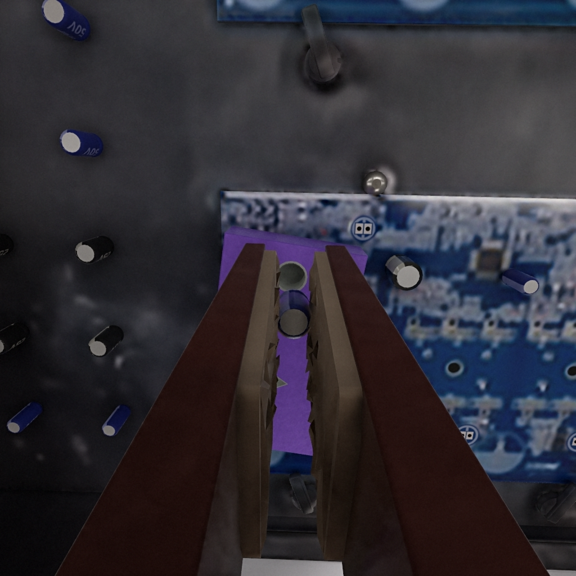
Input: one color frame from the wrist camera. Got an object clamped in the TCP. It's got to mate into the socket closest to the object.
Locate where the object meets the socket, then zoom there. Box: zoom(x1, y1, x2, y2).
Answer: zoom(240, 230, 380, 370)
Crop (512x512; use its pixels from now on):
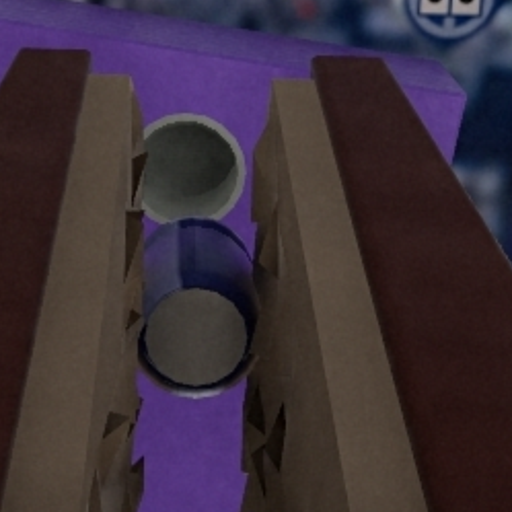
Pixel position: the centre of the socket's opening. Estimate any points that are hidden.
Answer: (185, 172)
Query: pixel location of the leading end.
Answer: (193, 270)
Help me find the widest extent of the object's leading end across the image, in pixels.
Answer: 119 px
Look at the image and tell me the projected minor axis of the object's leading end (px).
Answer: 113 px
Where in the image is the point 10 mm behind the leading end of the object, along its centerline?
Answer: (195, 331)
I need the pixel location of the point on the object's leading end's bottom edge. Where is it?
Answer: (193, 327)
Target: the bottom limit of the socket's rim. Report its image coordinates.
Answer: (185, 222)
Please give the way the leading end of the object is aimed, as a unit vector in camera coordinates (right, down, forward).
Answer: [0.00, -0.24, 0.97]
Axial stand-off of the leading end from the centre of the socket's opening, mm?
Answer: 26.4 mm
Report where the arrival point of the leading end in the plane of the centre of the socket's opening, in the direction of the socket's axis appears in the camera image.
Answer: (197, 149)
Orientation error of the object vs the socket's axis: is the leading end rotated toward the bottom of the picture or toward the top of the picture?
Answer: Down
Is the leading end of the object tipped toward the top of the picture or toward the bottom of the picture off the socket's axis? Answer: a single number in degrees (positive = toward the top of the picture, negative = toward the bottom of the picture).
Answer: -2.9
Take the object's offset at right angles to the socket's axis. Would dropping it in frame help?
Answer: Yes
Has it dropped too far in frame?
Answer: No
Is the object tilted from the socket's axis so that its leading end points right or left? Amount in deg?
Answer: Left, 1.2 degrees
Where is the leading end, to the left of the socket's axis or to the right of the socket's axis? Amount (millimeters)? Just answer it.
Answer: Right, 0.9 mm
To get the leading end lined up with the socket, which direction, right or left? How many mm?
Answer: Left, 0.9 mm
